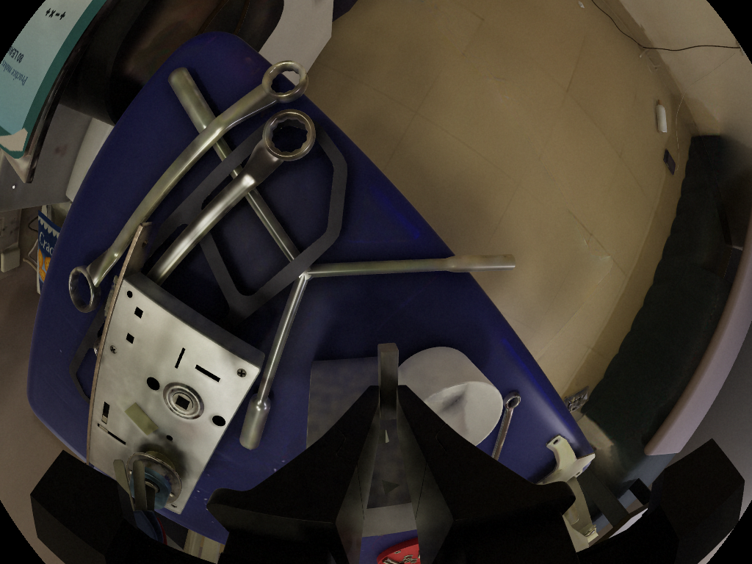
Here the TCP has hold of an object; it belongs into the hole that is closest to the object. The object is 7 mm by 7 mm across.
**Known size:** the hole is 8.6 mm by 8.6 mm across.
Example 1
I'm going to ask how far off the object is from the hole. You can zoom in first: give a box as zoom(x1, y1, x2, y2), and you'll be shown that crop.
zoom(320, 360, 450, 490)
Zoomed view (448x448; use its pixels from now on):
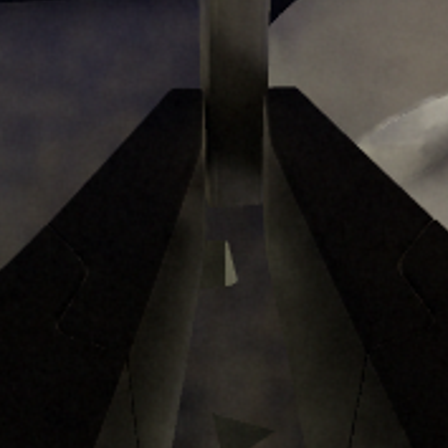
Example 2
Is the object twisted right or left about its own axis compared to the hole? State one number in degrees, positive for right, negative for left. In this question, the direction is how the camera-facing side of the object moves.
-0.1
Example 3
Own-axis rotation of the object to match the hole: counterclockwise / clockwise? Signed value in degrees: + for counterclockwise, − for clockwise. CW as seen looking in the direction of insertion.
0.1
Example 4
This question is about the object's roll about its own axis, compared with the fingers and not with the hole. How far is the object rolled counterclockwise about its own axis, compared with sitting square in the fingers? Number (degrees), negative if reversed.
9.0
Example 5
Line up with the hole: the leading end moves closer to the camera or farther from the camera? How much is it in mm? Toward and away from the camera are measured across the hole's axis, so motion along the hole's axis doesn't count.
closer, 0.1 mm
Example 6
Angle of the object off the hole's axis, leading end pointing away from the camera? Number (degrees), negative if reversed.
-4.3
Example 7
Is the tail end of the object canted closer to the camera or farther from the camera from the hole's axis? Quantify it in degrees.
farther, 4.3 degrees
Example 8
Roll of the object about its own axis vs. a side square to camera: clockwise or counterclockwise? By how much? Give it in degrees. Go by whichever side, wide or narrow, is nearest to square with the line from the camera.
counterclockwise, 10.2 degrees
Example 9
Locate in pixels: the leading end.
(233,190)
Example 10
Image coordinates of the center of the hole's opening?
(199,265)
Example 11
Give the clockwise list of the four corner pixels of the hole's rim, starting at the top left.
(163,245), (226,238), (238,284), (171,292)
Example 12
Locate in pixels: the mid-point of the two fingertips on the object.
(240,109)
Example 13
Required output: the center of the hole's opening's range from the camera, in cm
14.1 cm
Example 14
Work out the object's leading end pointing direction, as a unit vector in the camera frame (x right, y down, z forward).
[0.02, 0.97, 0.23]
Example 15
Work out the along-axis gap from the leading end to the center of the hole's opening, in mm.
13.8 mm
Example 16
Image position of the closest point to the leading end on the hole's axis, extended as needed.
(198,191)
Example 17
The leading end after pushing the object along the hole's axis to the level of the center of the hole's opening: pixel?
(232,264)
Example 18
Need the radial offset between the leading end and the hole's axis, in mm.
4.3 mm
